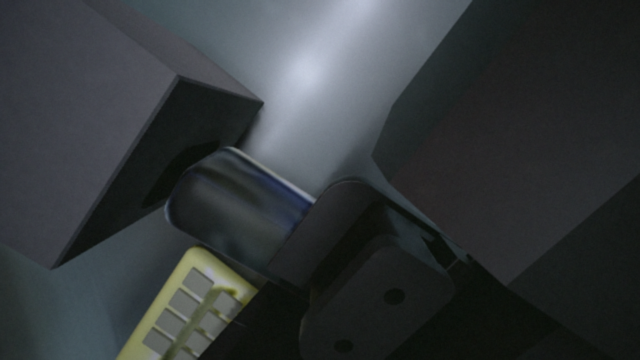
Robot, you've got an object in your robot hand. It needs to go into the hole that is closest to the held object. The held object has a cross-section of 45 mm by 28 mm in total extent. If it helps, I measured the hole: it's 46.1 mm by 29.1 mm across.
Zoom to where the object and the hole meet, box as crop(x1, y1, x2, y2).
crop(90, 60, 310, 280)
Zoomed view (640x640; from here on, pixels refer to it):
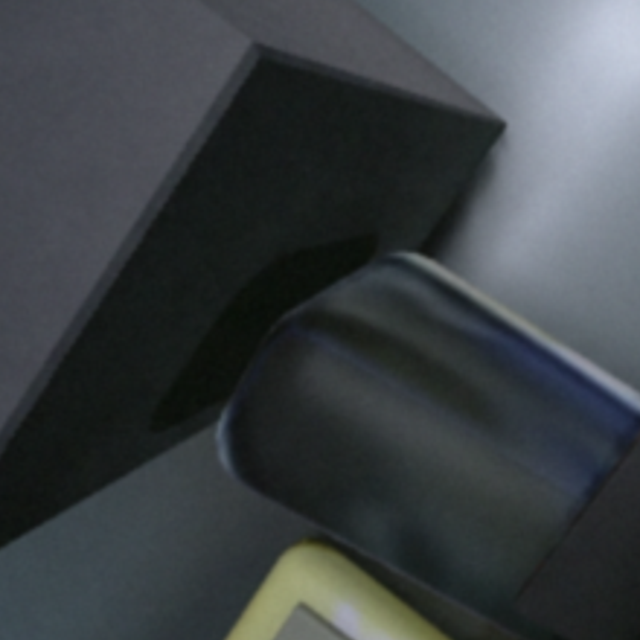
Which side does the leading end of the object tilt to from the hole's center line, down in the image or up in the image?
down
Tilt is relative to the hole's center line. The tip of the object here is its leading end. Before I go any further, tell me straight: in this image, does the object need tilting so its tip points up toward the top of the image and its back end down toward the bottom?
Yes
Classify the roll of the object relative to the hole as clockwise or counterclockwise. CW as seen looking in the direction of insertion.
counterclockwise
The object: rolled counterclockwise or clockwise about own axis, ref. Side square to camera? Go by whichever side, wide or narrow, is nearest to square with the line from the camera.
counterclockwise
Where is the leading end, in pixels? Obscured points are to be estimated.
(302, 331)
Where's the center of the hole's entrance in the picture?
(282, 320)
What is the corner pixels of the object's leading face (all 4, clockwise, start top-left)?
(265, 314), (383, 245), (327, 343), (196, 443)
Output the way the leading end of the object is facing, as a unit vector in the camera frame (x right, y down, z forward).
[-0.82, -0.54, -0.18]
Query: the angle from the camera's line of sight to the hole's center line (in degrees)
77
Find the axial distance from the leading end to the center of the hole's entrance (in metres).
0.003
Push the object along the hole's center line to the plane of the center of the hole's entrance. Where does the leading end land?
(284, 318)
